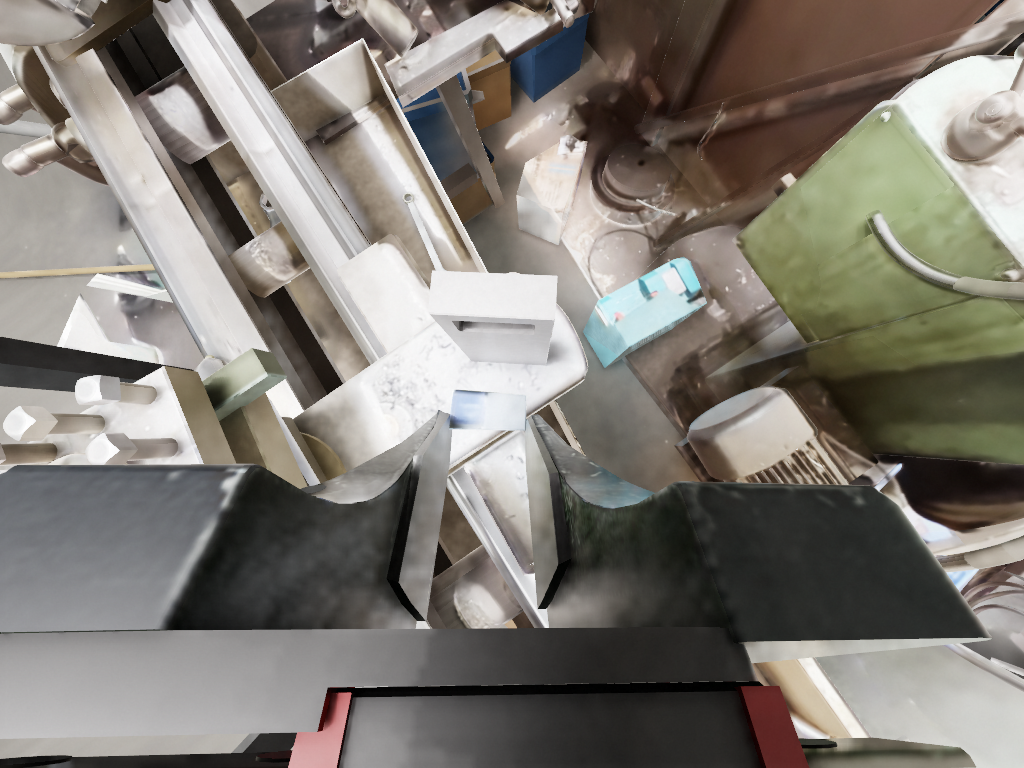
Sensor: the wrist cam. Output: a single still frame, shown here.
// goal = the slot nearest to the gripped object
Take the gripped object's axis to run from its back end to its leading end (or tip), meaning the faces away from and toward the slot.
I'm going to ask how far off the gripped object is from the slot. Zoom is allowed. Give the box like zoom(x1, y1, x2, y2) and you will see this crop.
zoom(400, 290, 560, 450)
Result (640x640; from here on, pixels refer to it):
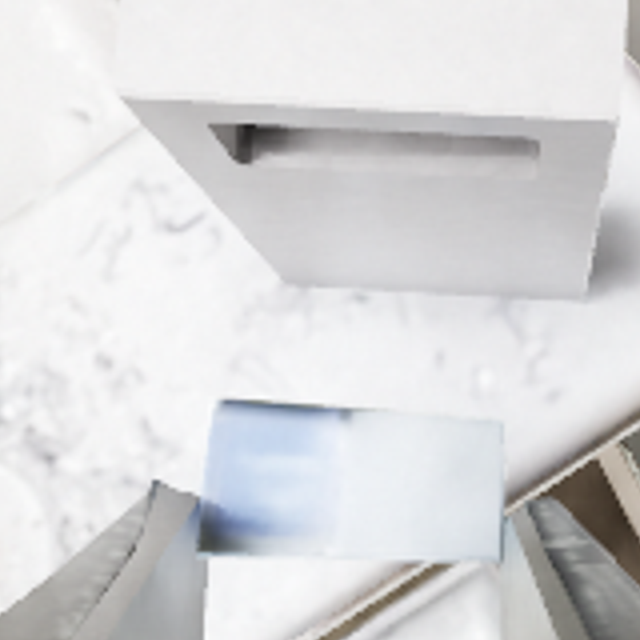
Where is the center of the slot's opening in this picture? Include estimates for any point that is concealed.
(379, 152)
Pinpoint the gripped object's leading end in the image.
(359, 411)
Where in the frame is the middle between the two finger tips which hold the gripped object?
(349, 484)
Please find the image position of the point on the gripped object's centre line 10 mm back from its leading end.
(351, 510)
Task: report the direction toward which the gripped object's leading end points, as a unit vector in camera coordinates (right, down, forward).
[0.07, -0.99, 0.09]
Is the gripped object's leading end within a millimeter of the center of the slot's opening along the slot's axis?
No
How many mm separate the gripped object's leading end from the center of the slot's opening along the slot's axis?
24 mm
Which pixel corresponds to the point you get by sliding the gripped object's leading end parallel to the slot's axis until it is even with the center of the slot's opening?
(376, 181)
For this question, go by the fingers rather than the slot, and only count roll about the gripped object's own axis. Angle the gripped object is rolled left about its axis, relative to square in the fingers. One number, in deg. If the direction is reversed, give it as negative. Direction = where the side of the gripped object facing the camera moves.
-1
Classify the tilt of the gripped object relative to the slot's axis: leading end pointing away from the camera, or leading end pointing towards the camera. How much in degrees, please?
2 degrees towards
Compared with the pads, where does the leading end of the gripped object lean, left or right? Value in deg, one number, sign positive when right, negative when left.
3
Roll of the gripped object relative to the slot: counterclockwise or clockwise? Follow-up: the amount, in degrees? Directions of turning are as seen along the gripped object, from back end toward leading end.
7 degrees clockwise
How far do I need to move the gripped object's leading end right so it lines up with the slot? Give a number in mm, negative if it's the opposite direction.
0
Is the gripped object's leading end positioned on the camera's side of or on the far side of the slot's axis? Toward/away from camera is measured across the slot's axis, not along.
Far side
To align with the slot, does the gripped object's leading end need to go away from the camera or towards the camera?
Towards
